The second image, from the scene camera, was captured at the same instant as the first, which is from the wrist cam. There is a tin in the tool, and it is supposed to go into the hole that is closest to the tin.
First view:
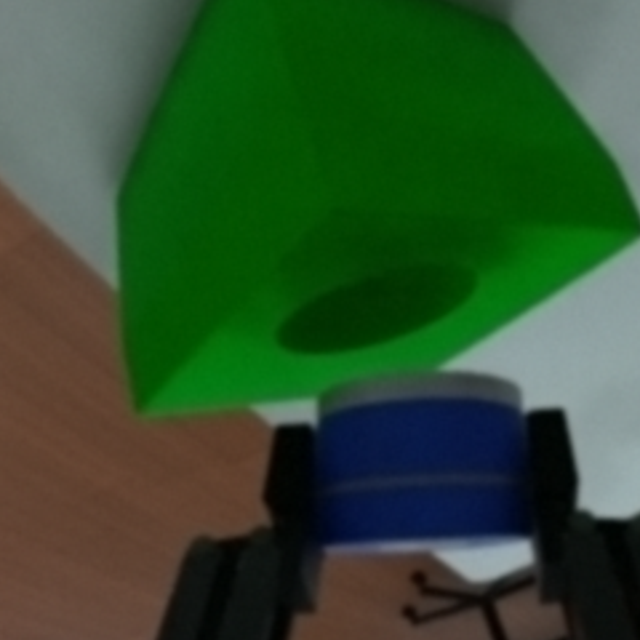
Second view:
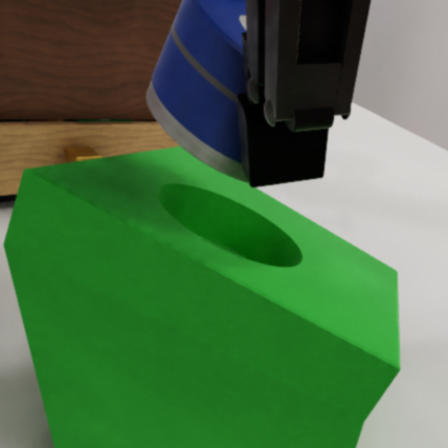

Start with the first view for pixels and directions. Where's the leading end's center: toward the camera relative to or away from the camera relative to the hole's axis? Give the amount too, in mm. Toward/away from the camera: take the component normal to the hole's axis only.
12.6 mm toward
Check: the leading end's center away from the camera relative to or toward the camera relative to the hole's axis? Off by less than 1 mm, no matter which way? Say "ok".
Toward
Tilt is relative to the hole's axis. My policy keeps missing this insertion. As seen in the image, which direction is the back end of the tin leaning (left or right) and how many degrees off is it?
Left, 15 degrees
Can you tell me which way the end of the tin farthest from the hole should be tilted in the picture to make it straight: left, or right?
Right
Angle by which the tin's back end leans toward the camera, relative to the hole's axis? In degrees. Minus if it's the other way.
3
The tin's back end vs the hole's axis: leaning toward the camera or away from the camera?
Toward
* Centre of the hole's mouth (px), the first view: (378, 313)
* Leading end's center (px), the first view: (419, 398)
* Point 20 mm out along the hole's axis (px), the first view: (406, 404)
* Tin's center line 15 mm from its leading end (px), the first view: (423, 479)
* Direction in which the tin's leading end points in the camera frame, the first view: [-0.04, -0.92, 0.39]
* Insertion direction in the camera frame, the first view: [-0.30, -0.89, 0.35]
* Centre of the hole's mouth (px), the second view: (235, 224)
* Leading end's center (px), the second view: (222, 134)
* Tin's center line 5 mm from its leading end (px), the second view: (230, 118)
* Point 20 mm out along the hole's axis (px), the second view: (263, 163)
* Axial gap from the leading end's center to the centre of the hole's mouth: 22.3 mm
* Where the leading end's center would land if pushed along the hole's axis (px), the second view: (191, 208)
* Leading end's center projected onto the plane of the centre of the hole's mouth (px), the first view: (384, 289)
